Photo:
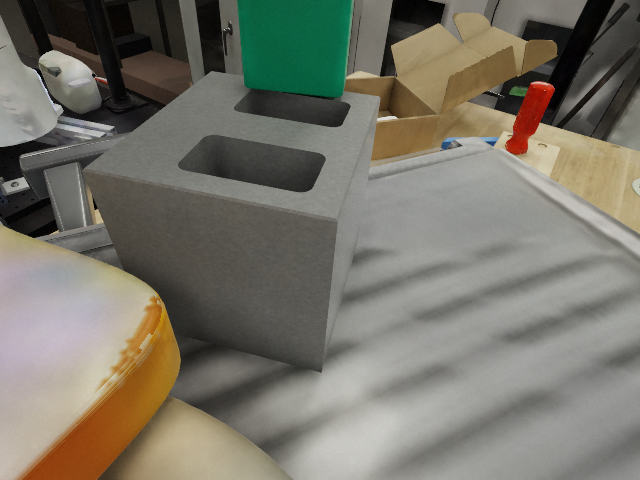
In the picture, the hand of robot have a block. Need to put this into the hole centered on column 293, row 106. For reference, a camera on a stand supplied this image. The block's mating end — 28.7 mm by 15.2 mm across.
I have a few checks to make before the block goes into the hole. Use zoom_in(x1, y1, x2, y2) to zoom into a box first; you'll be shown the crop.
zoom_in(180, 0, 390, 210)
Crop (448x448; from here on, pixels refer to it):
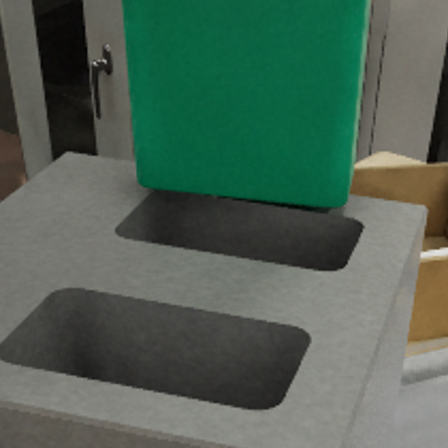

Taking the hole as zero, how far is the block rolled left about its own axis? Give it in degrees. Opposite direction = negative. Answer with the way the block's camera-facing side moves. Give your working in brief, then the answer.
Across its lower end, its midline runs from (147, 165) to (351, 187)
Matched to the hole, that would run from (151, 160) to (349, 192)
So it's rolled about 7° right
So: -7

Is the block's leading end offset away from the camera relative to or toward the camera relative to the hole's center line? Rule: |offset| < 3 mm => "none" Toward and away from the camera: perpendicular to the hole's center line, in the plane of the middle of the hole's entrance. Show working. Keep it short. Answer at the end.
Lower end at (248, 176), hole at (241, 227)
Gap along the axis ≈ 0.9 mm
Pushed straight in, it lands at (248, 182)
Its miss has a component of 45.4 px away from the camera
Scale that way ≈ 3.09 px/mm
Offset = 45.4 / 3.09 = 14.7 mm
So: Away
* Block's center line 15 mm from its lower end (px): (249, 58)
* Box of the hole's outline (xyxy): [107, 187, 367, 274]
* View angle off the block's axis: 67 deg
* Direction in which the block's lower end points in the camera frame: [-0.05, 0.71, 0.71]
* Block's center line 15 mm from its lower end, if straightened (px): (249, 57)
